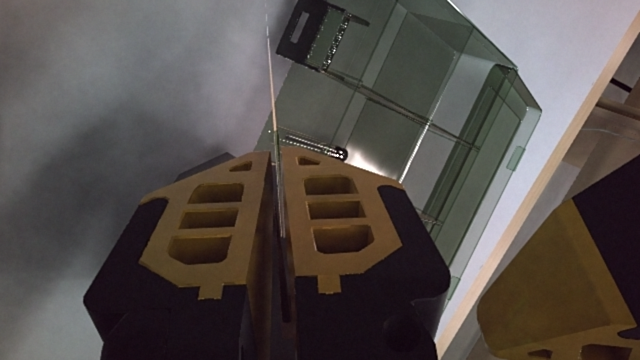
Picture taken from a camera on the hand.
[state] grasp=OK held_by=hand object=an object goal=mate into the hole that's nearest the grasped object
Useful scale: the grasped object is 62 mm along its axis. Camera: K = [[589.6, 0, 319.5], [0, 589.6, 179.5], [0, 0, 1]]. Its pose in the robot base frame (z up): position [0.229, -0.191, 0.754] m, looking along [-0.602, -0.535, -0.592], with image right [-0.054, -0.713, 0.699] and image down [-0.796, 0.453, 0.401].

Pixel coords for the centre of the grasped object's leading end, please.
(279,181)

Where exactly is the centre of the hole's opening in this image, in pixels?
(282,255)

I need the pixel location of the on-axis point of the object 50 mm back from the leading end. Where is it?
(273,87)

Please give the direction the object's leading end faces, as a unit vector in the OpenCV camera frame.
[-0.03, 0.46, 0.89]

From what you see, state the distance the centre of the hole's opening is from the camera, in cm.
18.1 cm

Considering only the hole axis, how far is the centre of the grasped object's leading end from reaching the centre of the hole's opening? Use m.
0.0020 m

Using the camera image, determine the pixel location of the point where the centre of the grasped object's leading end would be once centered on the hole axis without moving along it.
(282,253)

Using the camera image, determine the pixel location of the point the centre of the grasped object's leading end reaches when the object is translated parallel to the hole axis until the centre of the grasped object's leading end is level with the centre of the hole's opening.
(279,184)

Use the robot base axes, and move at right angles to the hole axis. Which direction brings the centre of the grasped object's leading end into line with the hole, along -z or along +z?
+z

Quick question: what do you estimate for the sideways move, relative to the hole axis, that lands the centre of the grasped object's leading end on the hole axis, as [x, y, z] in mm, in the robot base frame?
[-10.5, 14.5, 16.4]

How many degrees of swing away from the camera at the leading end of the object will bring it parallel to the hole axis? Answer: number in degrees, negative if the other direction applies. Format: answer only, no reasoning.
0

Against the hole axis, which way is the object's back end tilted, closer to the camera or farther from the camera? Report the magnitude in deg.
0°

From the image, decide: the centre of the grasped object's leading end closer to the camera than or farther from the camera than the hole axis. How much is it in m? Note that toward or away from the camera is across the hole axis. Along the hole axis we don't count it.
farther, 0.0243 m

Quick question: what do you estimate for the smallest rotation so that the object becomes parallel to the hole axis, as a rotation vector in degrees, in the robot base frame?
[0, 0, 0]

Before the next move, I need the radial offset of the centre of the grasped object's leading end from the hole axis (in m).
0.0243 m
